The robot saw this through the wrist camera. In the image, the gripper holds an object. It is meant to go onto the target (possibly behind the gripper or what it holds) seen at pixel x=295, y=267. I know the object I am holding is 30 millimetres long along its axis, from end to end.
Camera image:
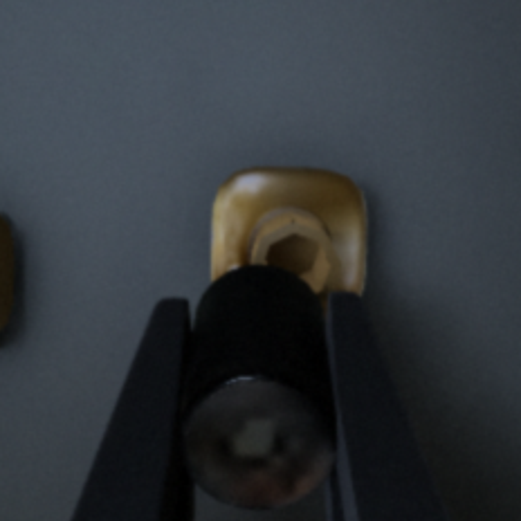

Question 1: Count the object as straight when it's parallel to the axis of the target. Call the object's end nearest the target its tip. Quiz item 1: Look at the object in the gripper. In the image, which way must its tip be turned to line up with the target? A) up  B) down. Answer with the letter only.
B
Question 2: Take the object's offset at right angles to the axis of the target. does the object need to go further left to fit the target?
no
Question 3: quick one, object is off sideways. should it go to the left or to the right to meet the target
to the right
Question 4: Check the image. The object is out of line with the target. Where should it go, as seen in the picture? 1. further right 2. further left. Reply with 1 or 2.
1
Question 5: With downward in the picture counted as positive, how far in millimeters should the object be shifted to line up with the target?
-5.5 mm
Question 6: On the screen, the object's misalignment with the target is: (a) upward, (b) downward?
(b) downward
